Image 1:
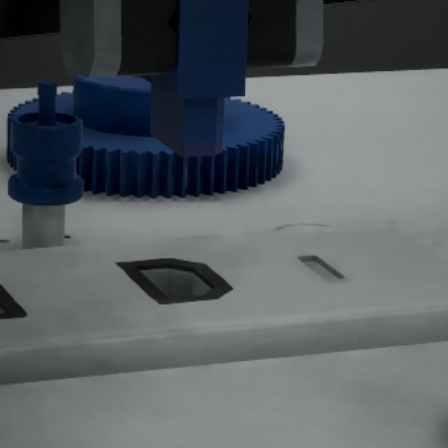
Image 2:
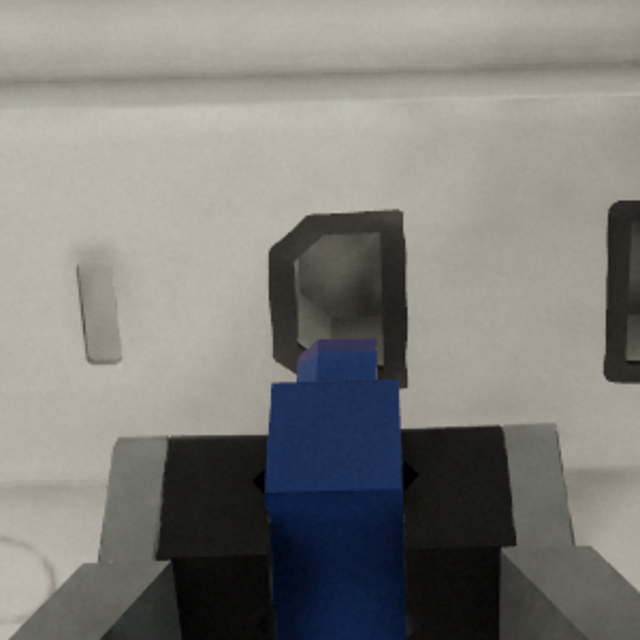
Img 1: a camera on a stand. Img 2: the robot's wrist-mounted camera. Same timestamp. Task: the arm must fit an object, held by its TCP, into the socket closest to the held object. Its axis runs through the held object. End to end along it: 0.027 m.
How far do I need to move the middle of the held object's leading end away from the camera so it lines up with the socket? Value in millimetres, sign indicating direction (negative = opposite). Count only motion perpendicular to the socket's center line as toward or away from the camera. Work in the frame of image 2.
+3.5
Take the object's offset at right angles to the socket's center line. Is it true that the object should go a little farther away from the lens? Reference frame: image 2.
Yes
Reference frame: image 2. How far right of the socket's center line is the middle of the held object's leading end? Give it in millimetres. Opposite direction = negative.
+0.1
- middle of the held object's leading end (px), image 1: (187, 144)
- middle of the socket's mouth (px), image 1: (177, 279)
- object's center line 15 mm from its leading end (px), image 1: (190, 57)
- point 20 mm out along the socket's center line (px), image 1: (180, 169)
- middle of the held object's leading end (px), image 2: (339, 407)
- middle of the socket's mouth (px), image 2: (338, 303)
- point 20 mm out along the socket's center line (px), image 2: (338, 405)
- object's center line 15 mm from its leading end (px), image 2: (338, 501)
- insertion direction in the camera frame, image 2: [0.00, -0.45, 0.89]
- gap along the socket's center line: 25.4 mm
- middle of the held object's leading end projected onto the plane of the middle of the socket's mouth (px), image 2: (339, 277)
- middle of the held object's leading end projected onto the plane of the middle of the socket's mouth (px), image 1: (183, 285)
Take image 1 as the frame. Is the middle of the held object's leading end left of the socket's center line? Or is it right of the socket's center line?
right
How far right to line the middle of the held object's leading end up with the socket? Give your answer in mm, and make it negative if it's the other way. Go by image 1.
-1.0
